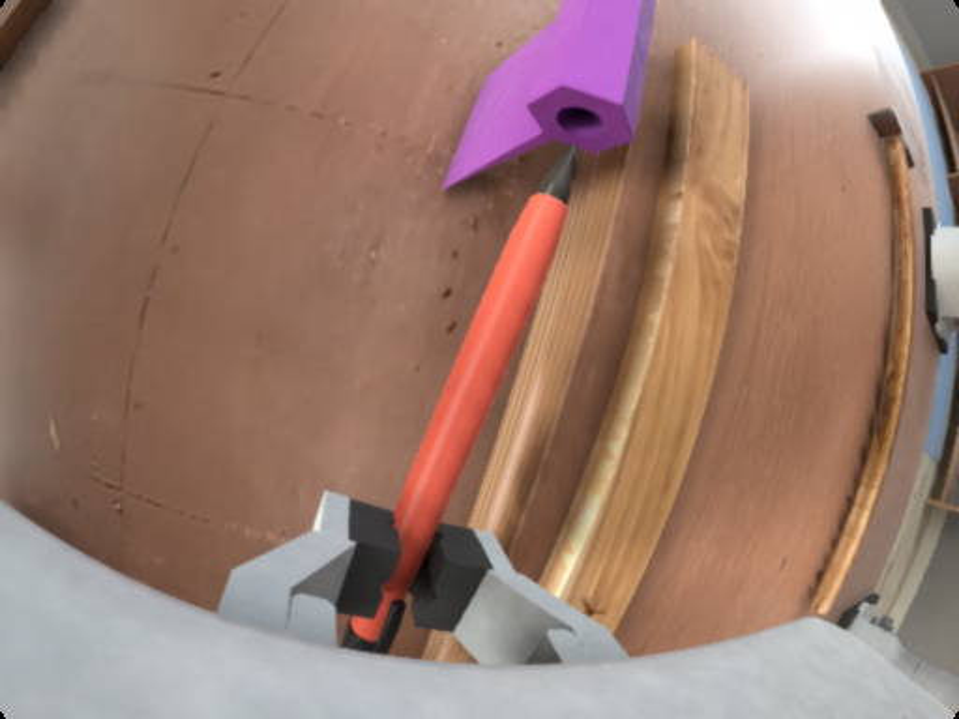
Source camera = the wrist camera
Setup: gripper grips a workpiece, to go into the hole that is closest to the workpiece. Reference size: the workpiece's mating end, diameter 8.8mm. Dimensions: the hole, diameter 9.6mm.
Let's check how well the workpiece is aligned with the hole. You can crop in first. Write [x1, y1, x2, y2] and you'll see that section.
[450, 70, 680, 300]
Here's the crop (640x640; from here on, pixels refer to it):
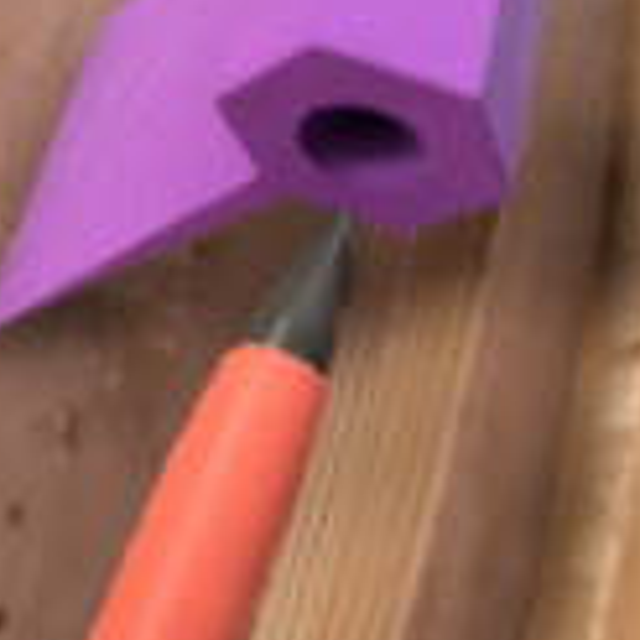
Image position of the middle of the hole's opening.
(363, 147)
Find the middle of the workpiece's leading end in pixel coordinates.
(348, 207)
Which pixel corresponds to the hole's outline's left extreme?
(296, 129)
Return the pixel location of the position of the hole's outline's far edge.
(353, 183)
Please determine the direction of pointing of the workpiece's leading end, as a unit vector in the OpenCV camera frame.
[0.39, -0.92, -0.08]
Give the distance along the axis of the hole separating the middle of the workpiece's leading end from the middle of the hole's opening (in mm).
5.3
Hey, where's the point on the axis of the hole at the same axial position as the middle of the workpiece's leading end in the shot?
(347, 204)
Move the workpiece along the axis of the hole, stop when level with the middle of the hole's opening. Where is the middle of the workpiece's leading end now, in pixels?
(364, 151)
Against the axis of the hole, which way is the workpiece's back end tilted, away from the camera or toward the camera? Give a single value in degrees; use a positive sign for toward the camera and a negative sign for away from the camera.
-4
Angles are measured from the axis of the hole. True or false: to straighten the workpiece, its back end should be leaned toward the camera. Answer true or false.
true
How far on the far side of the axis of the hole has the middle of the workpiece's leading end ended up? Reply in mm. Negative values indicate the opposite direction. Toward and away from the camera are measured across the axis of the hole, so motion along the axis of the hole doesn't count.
0.4
